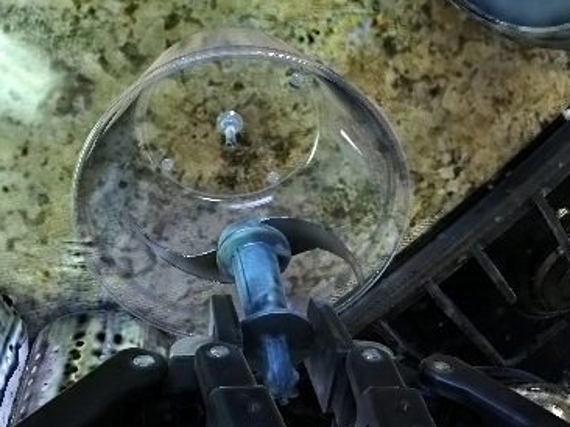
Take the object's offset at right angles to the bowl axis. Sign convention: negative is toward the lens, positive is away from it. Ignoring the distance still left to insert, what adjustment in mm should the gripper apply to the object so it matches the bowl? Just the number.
-9.4
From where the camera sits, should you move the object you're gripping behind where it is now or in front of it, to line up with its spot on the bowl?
In front
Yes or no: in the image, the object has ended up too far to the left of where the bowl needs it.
No
